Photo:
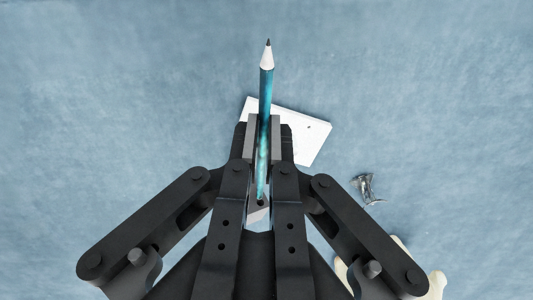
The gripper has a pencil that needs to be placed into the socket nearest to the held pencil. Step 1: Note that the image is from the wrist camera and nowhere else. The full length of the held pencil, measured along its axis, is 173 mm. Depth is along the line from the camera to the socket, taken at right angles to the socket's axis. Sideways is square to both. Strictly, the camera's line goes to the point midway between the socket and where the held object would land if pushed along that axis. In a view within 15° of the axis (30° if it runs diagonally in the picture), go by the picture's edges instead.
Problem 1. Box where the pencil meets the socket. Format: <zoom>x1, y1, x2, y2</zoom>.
<zoom>220, 170, 320, 270</zoom>
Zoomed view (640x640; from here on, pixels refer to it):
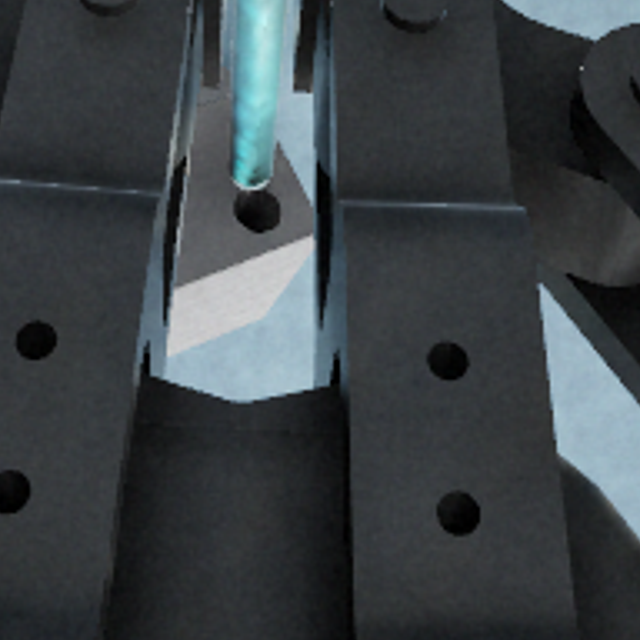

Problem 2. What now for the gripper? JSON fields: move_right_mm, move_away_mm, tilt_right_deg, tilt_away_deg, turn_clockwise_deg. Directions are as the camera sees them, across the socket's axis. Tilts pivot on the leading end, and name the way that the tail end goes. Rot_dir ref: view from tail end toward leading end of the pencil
{"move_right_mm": 4.1, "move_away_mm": -0.7, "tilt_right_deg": 10, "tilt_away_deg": 11, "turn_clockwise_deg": 0}
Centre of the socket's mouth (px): (257,209)
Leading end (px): (250,172)
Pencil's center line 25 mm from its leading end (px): (254,104)
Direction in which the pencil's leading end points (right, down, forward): [-0.05, 0.54, 0.84]
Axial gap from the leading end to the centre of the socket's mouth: 7.1 mm
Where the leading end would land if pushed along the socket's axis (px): (238,192)
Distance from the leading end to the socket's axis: 4.1 mm
